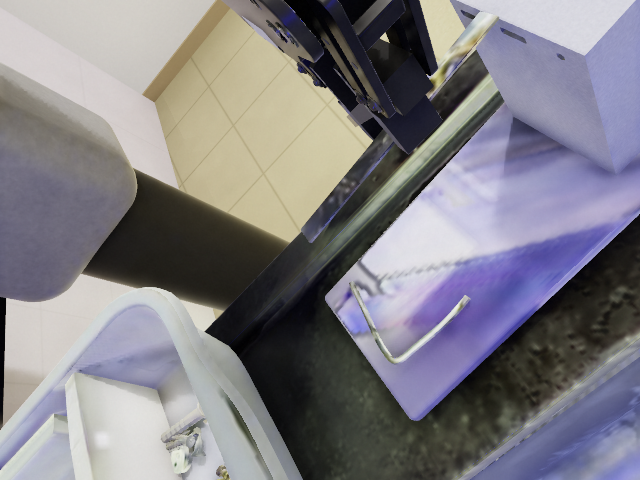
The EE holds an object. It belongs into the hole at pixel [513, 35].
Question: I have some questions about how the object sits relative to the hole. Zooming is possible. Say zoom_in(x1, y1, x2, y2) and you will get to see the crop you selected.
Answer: zoom_in(390, 0, 550, 160)
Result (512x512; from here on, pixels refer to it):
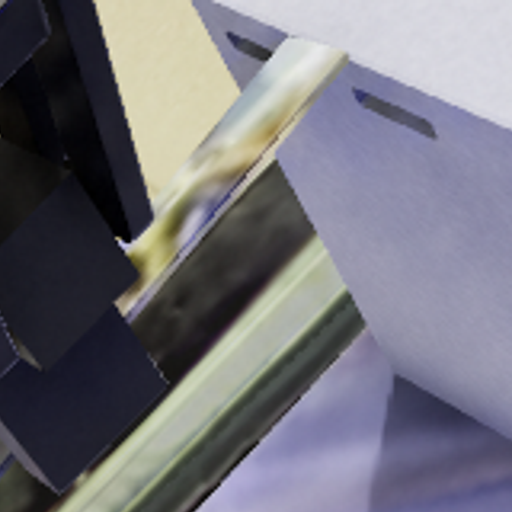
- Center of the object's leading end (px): (320, 46)
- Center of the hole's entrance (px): (394, 113)
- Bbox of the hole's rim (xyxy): [349, 85, 439, 141]
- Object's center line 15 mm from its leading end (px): (216, 171)
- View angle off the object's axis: 71 degrees
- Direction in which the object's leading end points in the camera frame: [0.63, -0.75, -0.19]
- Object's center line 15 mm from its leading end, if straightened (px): (214, 170)
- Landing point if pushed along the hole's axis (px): (328, 36)

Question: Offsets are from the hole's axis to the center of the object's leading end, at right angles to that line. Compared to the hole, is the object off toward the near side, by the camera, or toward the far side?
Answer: Toward the near side, 3.9 mm.

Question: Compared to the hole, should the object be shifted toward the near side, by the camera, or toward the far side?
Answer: Toward the far side, 3.9 mm.

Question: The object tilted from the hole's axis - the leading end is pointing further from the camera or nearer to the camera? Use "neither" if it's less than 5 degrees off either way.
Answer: neither

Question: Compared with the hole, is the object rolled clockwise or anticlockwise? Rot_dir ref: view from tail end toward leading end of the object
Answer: Anticlockwise

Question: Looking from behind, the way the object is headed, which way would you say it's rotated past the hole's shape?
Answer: Counterclockwise.
